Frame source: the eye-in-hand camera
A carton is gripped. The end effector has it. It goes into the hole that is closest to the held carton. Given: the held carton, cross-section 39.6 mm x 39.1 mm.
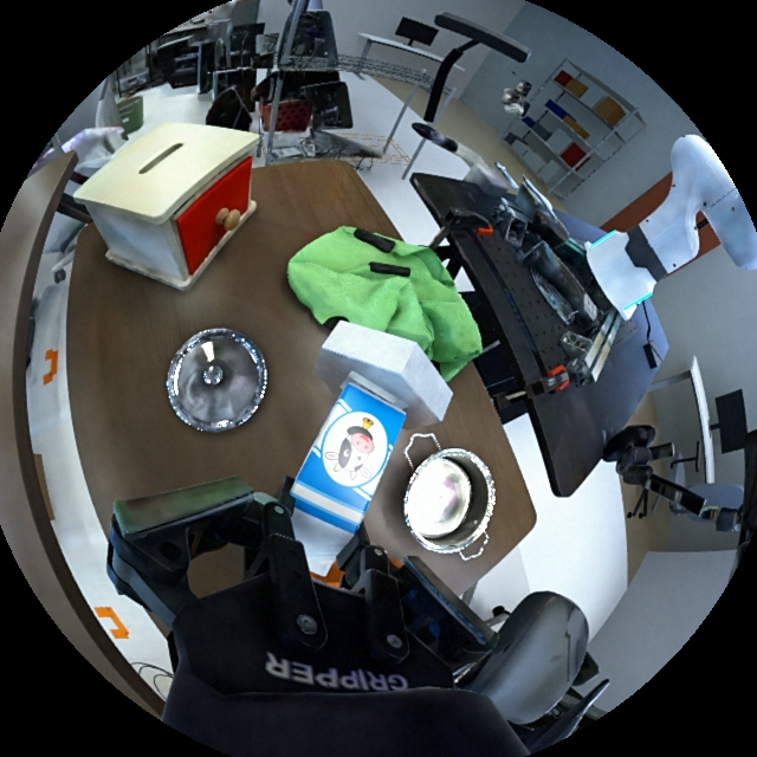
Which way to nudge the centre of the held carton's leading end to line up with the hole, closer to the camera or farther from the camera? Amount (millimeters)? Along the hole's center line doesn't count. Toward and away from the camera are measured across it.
Can't tell exactly from this view: probably between 7 mm closer and 3 mm farther. A closer look or another angle would help.
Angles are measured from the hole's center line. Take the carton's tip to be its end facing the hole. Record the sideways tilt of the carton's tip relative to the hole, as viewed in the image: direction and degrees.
Left, 2°
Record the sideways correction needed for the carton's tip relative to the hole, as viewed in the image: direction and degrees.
Right, 2°
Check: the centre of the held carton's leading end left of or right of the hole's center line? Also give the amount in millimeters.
2 mm right
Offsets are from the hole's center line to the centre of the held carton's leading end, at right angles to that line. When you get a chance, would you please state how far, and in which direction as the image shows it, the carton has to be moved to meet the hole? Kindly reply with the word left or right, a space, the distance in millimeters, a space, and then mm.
left 2 mm
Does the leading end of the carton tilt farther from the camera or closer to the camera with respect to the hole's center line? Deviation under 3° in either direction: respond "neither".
farther
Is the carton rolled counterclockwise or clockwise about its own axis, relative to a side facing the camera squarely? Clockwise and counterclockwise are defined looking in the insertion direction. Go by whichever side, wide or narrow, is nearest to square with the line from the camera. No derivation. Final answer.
clockwise
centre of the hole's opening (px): [371, 395]
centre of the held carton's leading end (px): [369, 406]
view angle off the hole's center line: 70°
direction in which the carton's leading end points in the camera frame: [0.38, -0.77, 0.52]
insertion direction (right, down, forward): [0.44, -0.80, 0.40]
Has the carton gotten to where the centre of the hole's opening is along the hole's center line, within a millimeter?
no
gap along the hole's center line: 7 mm
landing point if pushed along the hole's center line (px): [374, 397]
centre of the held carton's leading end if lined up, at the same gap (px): [366, 405]
